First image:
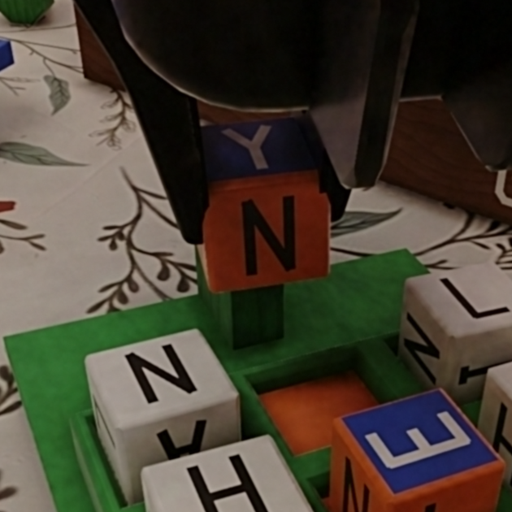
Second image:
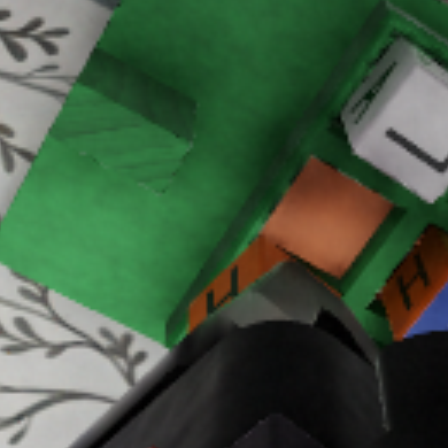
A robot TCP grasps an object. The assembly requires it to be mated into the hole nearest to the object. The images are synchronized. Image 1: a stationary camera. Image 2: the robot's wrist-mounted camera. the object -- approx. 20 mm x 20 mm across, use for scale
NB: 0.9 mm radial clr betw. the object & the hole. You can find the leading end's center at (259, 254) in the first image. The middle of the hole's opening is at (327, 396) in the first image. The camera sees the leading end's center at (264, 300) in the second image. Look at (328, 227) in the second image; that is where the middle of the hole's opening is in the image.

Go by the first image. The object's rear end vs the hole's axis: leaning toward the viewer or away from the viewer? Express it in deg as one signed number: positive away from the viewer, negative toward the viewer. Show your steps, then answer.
Leading end at (259, 254)
20 mm back along its center line: (253, 147)
If it were straight, that would be at (256, 144)
The difference has a component of 2.8 px toward the viewer
At about 2.8 px/mm, that's 2.8 / 2.8 = 1.0 mm
Its rear end leans asin(1.0 / 20) = 3° that way, so its leading end points away from the viewer
Final answer: -3
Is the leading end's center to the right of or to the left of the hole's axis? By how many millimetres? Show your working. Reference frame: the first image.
Leading end at (259, 254), hole at (327, 396)
Gap along the axis ≈ 25.8 mm
Pushed straight in, it lands at (262, 372)
Its miss has a component of 65.3 px to the left
Scale that way ≈ 5.38 px/mm
Offset = 65.3 / 5.38 = 12.1 mm
Final answer: 12.1 mm left
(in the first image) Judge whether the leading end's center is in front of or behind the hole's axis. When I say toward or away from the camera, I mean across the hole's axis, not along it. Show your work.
The first image: leading end at (259, 254), hole at (327, 396)
The second image: leading end at (264, 300), hole at (328, 227)
Let g be the gap along the axis, d the offset away from the first image's camera, and s the offset to the right in the first image
s ≈ -12.1 mm
In the first image it looks 23.7 mm out along the axis: 0.76 g + 0.65 d + 0.03 s = 23.7
In the second image it looks 10.2 mm out along the axis: 0.46 g - 0.83 d - 0.33 s = 10.2
Solving: g = 25.8 mm, d = 6.8 mm
Final answer: Behind
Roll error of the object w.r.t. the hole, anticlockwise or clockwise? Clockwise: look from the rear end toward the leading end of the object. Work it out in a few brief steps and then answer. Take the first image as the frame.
Across its leading end, its midline runs from (200, 262) to (316, 247)
Matched to the hole, that would run from (203, 268) to (313, 241)
So it's rolled about 10° clockwise
Final answer: Clockwise
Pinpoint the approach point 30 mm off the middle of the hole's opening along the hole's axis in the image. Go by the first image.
(332, 256)
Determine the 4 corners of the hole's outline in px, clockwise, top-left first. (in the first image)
(244, 375), (356, 346), (414, 419), (293, 455)
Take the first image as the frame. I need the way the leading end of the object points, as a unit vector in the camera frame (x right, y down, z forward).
[-0.03, 0.74, 0.67]
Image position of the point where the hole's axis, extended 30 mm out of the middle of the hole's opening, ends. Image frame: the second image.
(344, 304)
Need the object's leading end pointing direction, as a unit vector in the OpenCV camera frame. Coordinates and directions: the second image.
[-0.02, -0.50, 0.86]
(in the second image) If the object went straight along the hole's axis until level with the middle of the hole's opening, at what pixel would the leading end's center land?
(260, 234)
